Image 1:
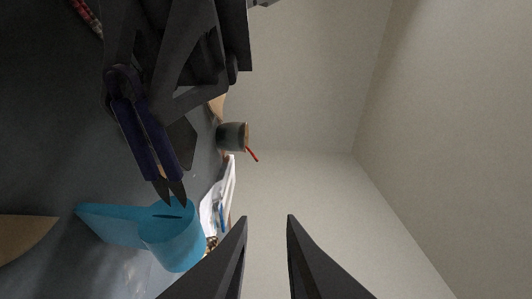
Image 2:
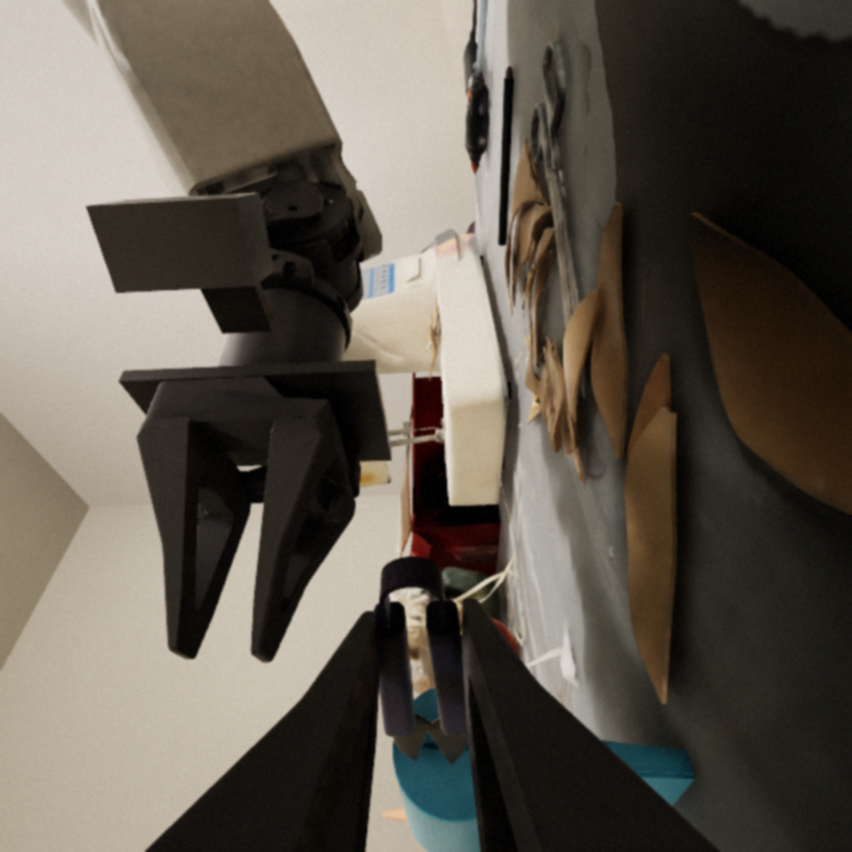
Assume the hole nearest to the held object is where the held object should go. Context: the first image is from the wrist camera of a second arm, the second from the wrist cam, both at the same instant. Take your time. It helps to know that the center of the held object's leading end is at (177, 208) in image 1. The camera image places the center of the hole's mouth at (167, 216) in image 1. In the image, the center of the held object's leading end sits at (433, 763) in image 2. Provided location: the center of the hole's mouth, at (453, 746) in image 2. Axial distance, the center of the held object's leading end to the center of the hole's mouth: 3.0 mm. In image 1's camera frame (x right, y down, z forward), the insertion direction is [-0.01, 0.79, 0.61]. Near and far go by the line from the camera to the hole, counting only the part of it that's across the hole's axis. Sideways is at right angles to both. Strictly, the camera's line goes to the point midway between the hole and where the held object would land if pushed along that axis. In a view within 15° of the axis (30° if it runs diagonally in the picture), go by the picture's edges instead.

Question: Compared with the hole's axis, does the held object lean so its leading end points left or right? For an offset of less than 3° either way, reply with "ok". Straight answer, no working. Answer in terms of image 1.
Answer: ok
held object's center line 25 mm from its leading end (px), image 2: (429, 732)
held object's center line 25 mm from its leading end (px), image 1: (168, 185)
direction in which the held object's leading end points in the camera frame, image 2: [0.05, 0.78, 0.62]
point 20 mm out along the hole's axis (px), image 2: (452, 720)
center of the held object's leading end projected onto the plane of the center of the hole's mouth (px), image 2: (433, 766)
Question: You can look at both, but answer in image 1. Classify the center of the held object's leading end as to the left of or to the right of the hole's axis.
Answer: right
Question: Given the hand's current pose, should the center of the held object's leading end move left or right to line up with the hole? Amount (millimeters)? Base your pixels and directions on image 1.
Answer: 8.7 mm left
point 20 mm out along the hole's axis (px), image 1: (158, 199)
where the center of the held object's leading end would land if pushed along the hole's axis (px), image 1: (178, 210)
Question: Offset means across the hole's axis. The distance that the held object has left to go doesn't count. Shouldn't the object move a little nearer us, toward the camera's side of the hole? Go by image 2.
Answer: No
